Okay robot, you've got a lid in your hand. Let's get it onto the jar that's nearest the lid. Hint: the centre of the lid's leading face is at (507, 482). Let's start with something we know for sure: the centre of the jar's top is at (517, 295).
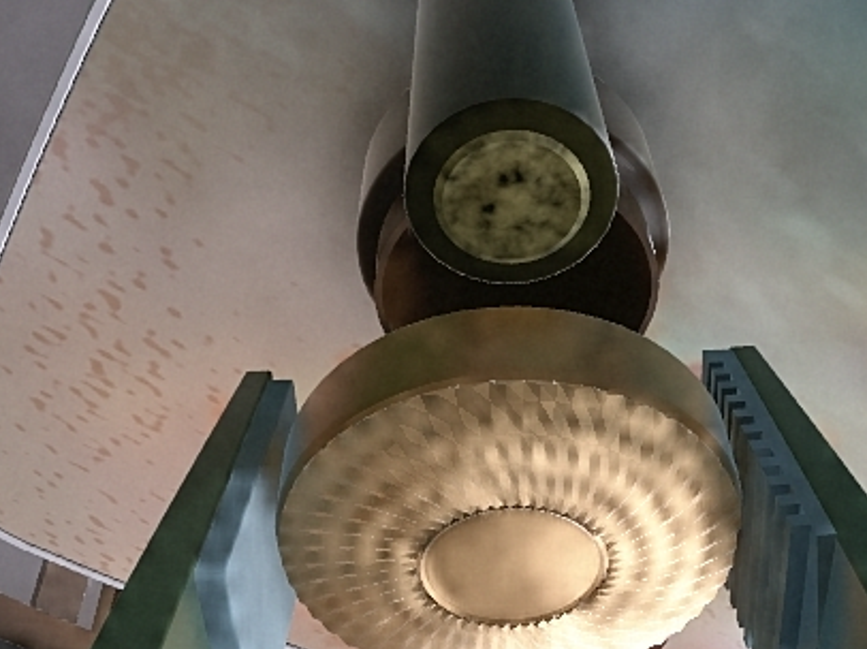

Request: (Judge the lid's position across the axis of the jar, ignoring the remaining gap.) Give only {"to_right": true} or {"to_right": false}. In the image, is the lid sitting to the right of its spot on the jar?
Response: {"to_right": false}

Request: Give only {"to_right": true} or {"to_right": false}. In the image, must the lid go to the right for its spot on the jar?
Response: {"to_right": true}

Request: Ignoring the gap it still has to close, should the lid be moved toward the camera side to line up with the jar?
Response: No

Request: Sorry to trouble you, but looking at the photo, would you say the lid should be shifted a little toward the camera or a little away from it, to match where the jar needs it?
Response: away

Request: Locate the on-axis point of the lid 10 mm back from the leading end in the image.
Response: (510, 544)

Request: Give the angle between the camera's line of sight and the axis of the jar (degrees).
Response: 36.5

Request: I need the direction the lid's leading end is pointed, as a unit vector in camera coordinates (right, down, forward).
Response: [-0.05, -0.61, 0.79]

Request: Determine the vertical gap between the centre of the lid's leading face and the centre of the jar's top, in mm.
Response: 49.5

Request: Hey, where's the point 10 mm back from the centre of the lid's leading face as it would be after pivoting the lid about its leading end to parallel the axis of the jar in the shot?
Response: (511, 544)

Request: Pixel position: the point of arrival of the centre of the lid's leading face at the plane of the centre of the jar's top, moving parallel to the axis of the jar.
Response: (493, 255)
